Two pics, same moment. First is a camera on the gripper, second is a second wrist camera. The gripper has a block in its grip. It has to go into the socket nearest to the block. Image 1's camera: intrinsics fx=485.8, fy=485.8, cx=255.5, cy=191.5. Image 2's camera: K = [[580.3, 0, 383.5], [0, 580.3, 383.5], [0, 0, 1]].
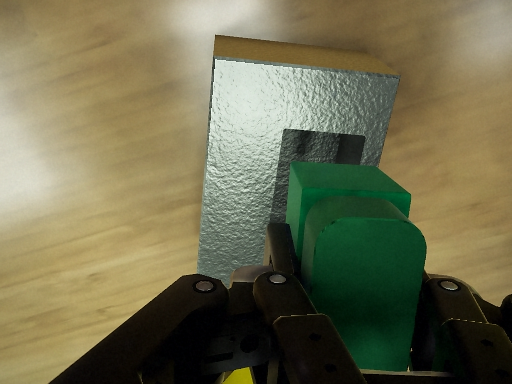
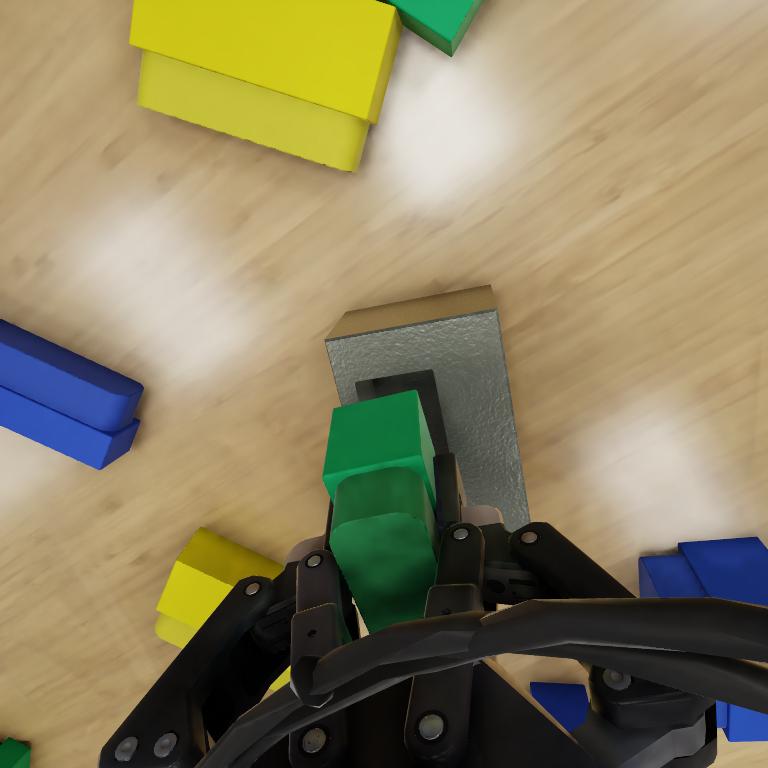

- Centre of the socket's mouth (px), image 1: (311, 205)
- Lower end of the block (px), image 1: (325, 246)
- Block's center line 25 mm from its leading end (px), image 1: (337, 274)
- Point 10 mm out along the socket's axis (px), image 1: (315, 217)
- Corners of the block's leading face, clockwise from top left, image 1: (290, 160), (377, 166), (357, 324), (277, 320)
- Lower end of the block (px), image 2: (396, 466)
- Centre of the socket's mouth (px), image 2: (408, 446)
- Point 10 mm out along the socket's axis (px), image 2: (407, 457)
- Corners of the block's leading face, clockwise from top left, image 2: (331, 408), (416, 388), (454, 518), (379, 532)
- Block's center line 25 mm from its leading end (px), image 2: (397, 512)
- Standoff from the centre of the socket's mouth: 24 mm
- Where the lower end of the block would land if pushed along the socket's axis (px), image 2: (402, 438)
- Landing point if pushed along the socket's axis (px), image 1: (314, 214)
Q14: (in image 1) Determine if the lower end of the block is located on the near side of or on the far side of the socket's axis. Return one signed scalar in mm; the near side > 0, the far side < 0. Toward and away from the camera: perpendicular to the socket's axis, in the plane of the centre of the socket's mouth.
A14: -5
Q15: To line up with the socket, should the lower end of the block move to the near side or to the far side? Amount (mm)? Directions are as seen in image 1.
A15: 5 mm to the near side
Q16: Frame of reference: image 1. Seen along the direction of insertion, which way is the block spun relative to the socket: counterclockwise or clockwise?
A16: It's spun counterclockwise.
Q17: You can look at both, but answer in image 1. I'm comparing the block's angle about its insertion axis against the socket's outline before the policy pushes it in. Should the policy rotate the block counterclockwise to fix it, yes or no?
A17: No.
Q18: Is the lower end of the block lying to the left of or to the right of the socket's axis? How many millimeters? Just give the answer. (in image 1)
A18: 0 mm
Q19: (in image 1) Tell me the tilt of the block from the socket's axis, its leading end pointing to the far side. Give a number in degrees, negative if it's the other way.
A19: 12
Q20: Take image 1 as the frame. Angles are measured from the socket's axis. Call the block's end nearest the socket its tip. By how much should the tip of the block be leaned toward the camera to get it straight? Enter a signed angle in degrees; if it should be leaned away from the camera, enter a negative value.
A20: 12°
